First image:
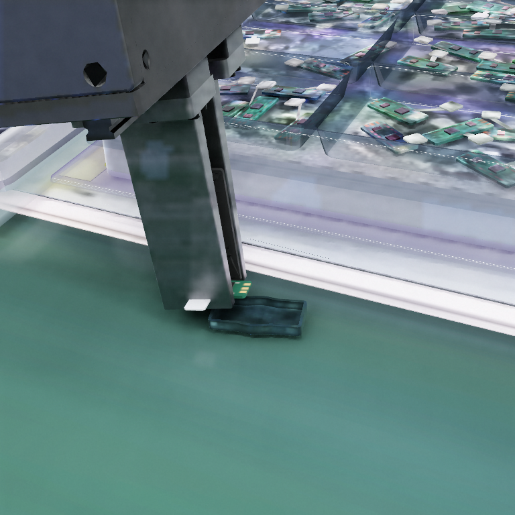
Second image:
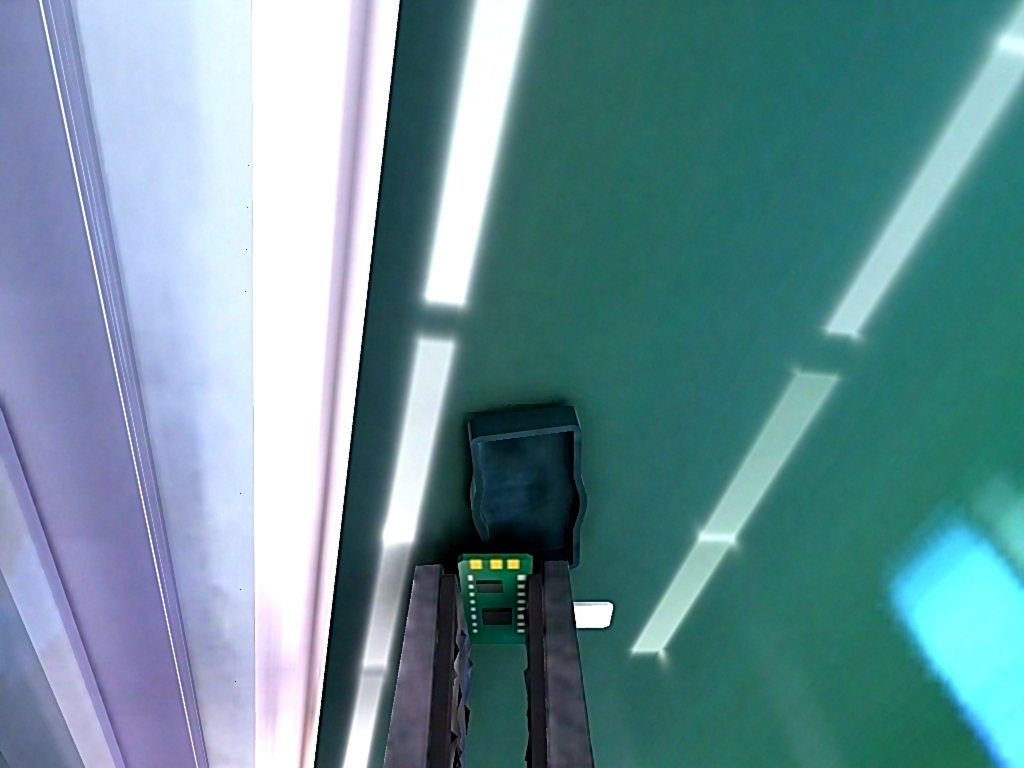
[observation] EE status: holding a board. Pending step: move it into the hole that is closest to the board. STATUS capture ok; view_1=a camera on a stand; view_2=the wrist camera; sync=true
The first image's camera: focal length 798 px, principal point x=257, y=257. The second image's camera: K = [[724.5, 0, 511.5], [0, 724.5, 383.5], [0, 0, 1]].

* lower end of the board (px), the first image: x=210, y=290
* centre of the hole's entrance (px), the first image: x=257, y=310
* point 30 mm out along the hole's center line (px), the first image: x=252, y=240
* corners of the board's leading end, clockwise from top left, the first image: x=179, y=282, x=252, y=283, x=244, y=298, x=169, y=297
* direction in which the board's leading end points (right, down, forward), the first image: [0.13, 0.89, 0.44]
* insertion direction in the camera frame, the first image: [0.06, 0.82, 0.58]
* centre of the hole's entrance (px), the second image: x=529, y=509
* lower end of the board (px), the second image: x=497, y=598
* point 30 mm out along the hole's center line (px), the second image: x=569, y=709
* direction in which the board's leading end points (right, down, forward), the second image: [0.00, -0.73, 0.69]
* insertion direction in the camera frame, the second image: [-0.14, -0.65, 0.75]
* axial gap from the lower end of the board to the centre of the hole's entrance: 2.4 mm
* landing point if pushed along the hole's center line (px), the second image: x=495, y=586
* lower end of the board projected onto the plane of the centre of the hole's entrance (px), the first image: x=211, y=295

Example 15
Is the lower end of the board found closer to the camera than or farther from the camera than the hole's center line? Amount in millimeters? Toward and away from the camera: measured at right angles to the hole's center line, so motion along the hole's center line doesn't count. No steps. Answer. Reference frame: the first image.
11.3 mm farther

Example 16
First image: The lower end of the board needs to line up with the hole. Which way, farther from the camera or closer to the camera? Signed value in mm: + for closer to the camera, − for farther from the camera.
+11.3

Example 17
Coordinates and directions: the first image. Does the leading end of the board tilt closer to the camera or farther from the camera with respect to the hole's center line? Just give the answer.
closer

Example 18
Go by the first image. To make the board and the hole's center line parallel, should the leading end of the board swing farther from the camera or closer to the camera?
farther

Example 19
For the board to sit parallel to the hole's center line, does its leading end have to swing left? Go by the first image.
yes

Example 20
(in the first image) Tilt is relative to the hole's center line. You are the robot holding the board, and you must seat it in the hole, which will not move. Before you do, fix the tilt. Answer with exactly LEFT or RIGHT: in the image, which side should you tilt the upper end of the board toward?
RIGHT

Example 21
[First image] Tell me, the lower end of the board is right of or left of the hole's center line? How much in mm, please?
15.9 mm left

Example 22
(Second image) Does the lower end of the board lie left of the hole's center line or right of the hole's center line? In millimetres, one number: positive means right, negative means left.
-7.3

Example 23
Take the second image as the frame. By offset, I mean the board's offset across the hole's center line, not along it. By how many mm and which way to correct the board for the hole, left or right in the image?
7.3 mm right
